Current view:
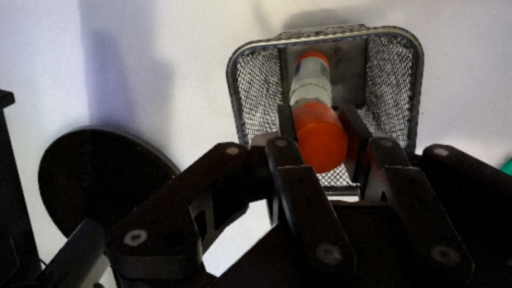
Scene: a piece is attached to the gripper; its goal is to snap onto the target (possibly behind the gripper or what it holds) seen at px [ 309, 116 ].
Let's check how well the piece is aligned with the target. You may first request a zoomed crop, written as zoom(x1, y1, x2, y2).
zoom(270, 60, 370, 160)
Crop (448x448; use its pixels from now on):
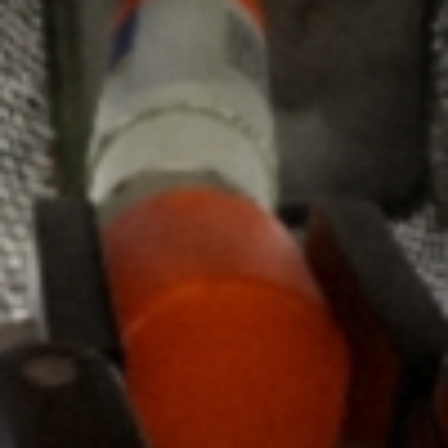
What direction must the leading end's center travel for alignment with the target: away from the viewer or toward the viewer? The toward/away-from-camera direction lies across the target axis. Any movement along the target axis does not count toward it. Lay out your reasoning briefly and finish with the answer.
Leading end at (187, 299), target at (176, 252)
Gap along the axis ≈ 18.6 mm
Pushed straight on, it lands at (189, 235)
Its miss has a component of 17.6 px toward the viewer
Scale that way ≈ 7.19 px/mm
Offset = 17.6 / 7.19 = 2.4 mm
Answer: away
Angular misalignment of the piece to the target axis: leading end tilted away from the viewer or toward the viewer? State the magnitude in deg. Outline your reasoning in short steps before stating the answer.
Leading end at (187, 299)
20 mm back along its center line: (214, 378)
If it were straight, that would be at (183, 383)
The difference has a component of 5.8 px toward the viewer
At about 8.35 px/mm, that's 5.8 / 8.35 = 0.7 mm
Its rear end leans asin(0.7 / 20) = 2° that way, so its leading end points away from the viewer
Answer: 2° away
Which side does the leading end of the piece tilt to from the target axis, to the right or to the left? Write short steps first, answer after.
Leading end at (187, 299)
20 mm back along its center line: (214, 378)
If it were straight, that would be at (183, 383)
The difference has a component of 30.5 px to the right
At about 9.72 px/mm, that's 30.5 / 9.72 = 3.1 mm
Its rear end leans asin(3.1 / 20) = 9° that way, so its leading end points to the left
Answer: left
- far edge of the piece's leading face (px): (182, 403)
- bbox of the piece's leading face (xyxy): [69, 187, 305, 403]
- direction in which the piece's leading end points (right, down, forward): [0.01, -0.46, 0.89]
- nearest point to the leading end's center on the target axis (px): (172, 317)
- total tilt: 9°
